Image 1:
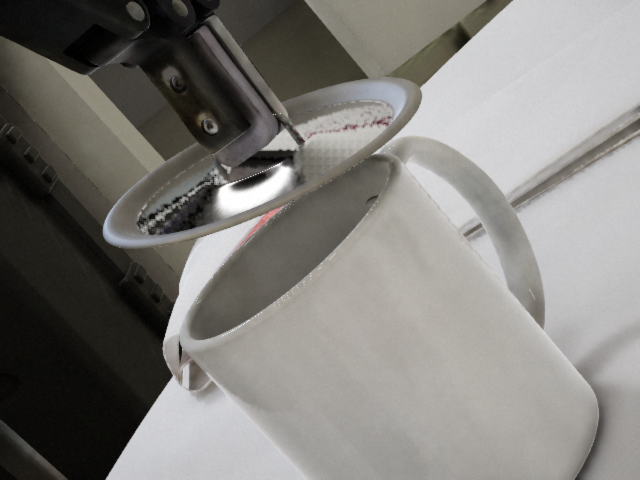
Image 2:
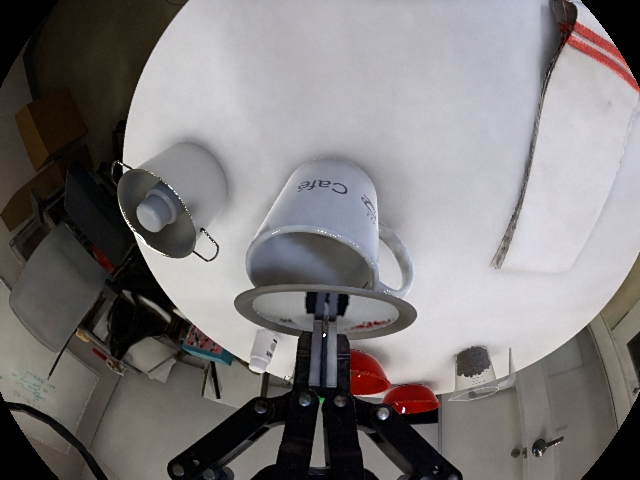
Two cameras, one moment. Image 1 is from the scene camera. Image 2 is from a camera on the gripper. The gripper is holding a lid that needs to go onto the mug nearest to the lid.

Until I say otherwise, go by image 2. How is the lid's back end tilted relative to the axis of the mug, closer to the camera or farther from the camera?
farther
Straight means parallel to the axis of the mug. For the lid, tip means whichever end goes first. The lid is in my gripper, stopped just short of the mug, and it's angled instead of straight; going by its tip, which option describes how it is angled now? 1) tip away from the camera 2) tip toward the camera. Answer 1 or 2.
2
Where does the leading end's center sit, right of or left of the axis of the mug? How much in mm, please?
13.1 mm right
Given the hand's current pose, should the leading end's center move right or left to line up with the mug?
left
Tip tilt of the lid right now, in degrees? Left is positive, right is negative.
+7°
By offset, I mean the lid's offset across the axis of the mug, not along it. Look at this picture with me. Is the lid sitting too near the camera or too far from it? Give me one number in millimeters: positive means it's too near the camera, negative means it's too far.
-2.4 mm
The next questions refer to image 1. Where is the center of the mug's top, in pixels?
(284, 245)
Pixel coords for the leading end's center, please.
(264, 166)
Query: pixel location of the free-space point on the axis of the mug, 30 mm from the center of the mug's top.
(215, 168)
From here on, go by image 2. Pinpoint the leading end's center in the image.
(325, 316)
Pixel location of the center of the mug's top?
(309, 282)
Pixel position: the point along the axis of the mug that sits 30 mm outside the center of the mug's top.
(298, 325)
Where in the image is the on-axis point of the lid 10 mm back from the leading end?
(323, 333)
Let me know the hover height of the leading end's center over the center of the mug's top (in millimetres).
19.5
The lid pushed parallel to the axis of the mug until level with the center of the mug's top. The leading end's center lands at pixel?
(329, 289)
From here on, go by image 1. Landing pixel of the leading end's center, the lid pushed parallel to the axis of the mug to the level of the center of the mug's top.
(307, 216)
